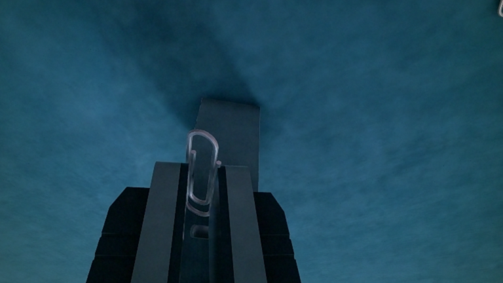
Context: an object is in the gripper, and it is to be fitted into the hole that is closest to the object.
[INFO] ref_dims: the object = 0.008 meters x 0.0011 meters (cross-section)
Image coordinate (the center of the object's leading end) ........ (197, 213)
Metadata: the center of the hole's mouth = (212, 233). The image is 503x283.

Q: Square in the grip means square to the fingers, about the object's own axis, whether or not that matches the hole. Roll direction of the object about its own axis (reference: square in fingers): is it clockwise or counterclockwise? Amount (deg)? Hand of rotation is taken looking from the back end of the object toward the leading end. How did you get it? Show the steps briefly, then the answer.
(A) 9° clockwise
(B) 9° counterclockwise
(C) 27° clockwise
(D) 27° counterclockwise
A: Across its leading end, its midline runs from (186, 208) to (208, 218)
Square in the fingers, that would run from (184, 213) to (210, 213)
So it's rolled about 27° clockwise
Answer: C

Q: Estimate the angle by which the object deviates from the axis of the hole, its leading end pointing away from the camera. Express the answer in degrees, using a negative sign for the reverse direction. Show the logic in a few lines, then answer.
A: If it were straight, the object would be seen about 32° from end-on
It's seen about 33° from end-on
Its back end leans 33 - 32 = 1° away from the camera, so its leading end points towards the camera
Answer: -1

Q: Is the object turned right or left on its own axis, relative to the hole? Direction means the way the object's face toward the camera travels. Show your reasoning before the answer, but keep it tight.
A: Across its leading end, its midline runs from (186, 208) to (208, 218)
Matched to the hole, that would run from (184, 212) to (210, 215)
So it's rolled about 20° left
Answer: Left

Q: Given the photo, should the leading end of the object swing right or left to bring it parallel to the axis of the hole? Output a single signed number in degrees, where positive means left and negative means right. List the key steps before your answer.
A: Leading end at (197, 213)
20 mm back along its center line: (202, 160)
If it were straight, that would be at (202, 161)
The difference has a component of 0.0 px left
At about 4.83 px/mm, that's 0.0 / 4.83 = 0.0 mm
Its back end leans asin(0.0 / 20) = 0° that way
Answer: 0

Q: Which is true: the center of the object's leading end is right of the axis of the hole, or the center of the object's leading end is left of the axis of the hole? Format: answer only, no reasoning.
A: Left

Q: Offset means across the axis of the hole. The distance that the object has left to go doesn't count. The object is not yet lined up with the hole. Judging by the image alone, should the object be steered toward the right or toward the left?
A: Toward the right
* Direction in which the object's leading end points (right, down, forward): [-0.17, 0.71, 0.68]
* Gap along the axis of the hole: 9.6 mm
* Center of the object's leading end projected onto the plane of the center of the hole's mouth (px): (195, 232)
